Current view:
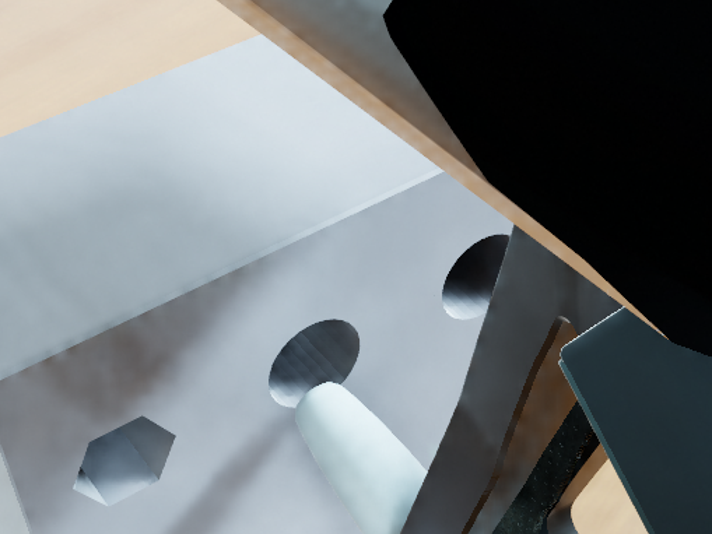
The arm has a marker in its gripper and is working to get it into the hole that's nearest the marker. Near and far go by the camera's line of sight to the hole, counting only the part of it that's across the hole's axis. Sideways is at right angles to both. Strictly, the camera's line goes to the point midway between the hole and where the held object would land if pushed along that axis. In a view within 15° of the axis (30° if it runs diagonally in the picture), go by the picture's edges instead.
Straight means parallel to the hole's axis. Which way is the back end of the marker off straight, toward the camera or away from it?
Away from the camera, by 16°.
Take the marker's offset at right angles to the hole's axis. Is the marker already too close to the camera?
No
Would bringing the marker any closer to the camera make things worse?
No
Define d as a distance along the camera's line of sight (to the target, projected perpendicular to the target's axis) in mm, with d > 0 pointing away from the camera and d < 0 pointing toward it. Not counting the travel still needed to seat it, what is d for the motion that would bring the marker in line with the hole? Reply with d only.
-1.4
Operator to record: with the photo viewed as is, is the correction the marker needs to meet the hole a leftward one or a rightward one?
Rightward
